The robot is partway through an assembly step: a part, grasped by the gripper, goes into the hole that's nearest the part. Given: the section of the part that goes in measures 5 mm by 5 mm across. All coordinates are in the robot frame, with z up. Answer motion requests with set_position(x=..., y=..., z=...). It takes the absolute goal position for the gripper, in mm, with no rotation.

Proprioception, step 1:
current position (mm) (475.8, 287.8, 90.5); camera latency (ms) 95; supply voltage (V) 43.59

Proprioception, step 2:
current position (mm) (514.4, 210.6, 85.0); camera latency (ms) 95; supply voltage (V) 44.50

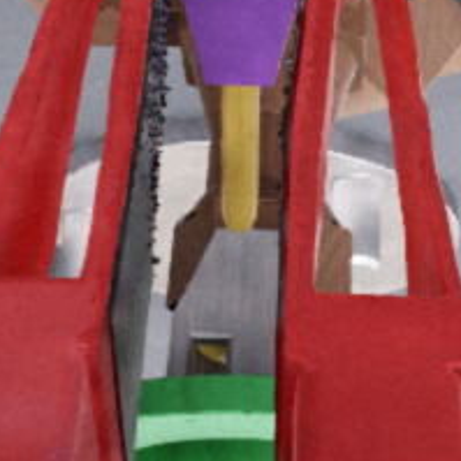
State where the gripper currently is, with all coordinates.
(514.4, 210.6, 85.0)
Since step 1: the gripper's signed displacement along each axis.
(38.6, -77.2, -5.5)
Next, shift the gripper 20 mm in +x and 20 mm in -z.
set_position(x=534.4, y=210.6, z=65.0)
